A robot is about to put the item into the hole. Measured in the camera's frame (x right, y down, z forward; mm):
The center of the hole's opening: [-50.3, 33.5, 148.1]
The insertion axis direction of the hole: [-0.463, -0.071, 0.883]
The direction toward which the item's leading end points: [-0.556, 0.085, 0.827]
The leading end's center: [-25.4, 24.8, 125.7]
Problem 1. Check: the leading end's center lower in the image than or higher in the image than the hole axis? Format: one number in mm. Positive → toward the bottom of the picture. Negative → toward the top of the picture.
-10.5
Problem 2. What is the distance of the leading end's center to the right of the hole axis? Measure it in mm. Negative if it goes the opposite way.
12.1
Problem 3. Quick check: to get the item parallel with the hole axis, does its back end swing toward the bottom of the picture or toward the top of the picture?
Down
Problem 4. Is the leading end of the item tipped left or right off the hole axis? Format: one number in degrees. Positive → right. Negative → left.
-7
